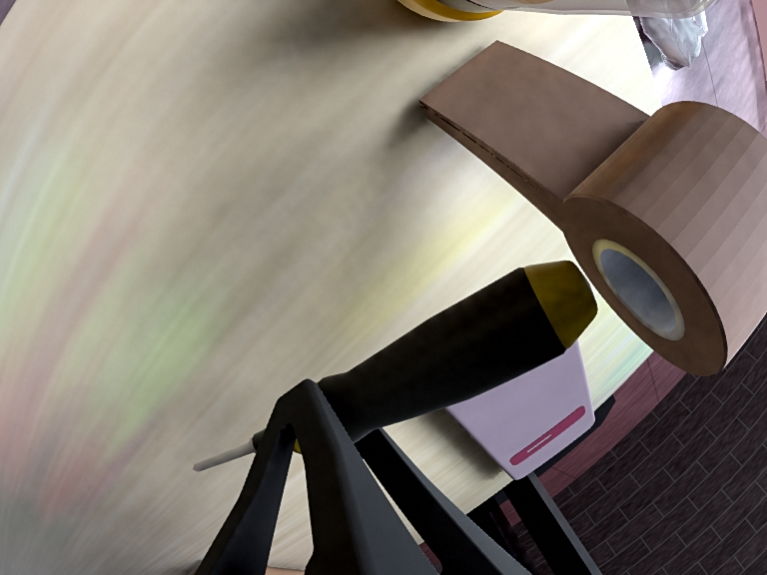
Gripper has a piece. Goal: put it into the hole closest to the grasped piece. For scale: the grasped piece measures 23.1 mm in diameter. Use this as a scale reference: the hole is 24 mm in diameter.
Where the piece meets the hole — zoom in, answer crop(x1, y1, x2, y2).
crop(310, 135, 750, 575)
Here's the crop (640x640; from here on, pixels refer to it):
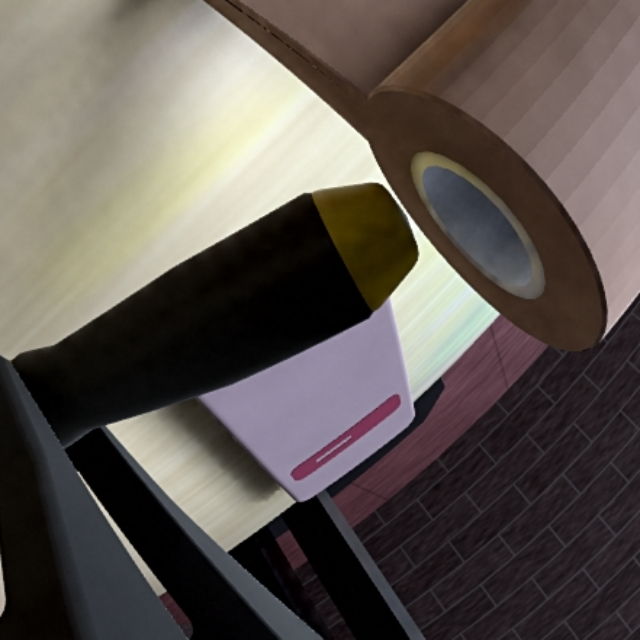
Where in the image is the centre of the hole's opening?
[475, 227]
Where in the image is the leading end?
[406, 216]
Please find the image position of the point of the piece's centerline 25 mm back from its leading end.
[275, 288]
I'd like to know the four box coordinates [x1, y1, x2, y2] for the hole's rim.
[422, 165, 532, 286]
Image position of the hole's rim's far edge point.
[456, 241]
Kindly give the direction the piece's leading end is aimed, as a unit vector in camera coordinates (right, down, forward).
[0.79, -0.48, -0.39]
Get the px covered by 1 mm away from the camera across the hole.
2.2
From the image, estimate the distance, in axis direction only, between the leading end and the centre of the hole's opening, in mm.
6 mm
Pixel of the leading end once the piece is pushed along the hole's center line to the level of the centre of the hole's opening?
[431, 192]
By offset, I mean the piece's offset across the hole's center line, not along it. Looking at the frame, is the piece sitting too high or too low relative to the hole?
Too high
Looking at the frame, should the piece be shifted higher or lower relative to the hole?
Lower
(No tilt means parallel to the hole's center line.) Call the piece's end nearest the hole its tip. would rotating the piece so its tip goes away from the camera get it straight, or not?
yes
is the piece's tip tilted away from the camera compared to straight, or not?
no
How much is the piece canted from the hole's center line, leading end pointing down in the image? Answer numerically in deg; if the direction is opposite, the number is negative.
14
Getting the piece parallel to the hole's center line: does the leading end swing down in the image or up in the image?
up
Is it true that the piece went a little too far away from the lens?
Yes
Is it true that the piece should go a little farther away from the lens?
No
